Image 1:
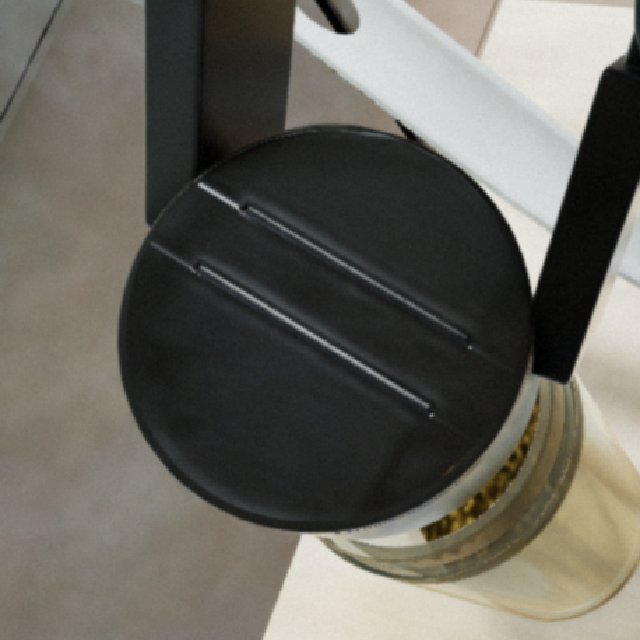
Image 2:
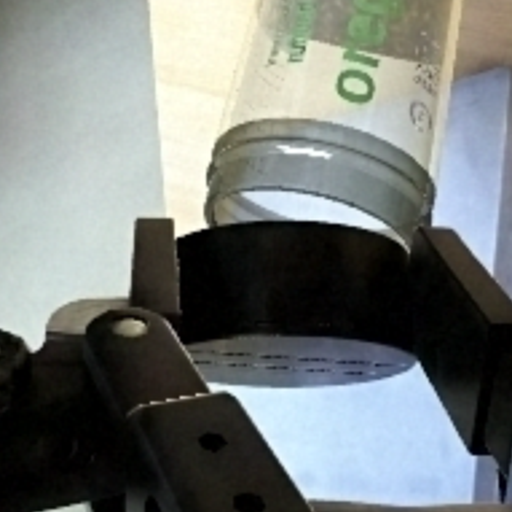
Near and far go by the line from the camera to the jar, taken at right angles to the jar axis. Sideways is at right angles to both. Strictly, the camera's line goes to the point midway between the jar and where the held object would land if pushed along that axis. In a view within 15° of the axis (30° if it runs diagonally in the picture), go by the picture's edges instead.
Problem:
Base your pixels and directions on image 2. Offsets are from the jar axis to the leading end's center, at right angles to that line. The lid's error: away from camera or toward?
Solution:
Toward the camera.

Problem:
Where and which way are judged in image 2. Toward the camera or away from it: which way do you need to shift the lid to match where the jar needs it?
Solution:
Away

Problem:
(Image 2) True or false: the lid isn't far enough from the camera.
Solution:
True

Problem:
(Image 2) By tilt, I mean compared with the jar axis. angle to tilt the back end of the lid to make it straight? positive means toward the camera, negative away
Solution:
+4.0°

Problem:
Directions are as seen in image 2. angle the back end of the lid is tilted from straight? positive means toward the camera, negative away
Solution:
-4.0°

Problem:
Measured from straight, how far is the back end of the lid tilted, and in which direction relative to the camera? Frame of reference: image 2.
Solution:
4.0°, away from the camera

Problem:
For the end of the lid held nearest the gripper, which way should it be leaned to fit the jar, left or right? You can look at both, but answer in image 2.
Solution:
left

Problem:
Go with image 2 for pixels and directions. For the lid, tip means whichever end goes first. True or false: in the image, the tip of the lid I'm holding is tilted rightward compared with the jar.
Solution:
False

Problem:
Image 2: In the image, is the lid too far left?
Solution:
Yes

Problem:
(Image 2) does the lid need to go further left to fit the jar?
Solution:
no
